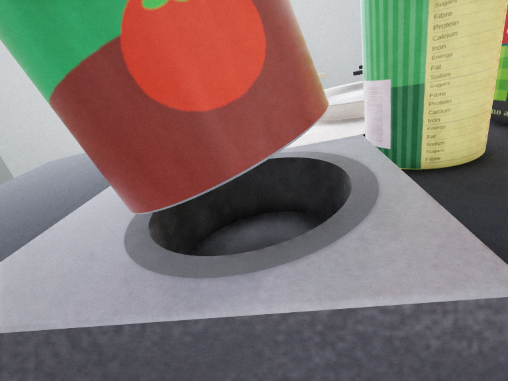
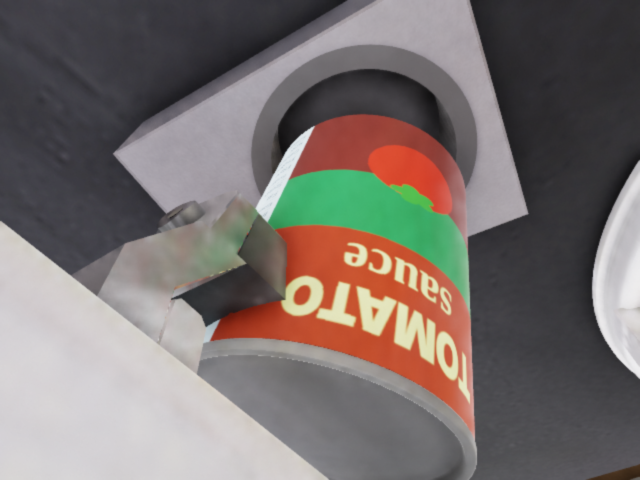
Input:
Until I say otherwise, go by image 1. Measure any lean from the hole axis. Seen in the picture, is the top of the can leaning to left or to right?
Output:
left

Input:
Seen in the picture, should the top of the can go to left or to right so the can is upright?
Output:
right

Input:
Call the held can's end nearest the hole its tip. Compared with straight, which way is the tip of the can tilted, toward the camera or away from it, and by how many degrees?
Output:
Toward the camera, 3°

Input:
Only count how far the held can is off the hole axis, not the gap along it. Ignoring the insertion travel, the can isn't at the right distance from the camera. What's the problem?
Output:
It's too close to the camera.

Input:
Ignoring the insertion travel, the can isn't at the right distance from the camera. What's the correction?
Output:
Move it farther from the camera.

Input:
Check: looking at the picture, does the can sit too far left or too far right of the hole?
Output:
Too far left

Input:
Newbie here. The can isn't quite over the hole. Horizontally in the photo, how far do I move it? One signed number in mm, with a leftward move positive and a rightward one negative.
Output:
-3 mm
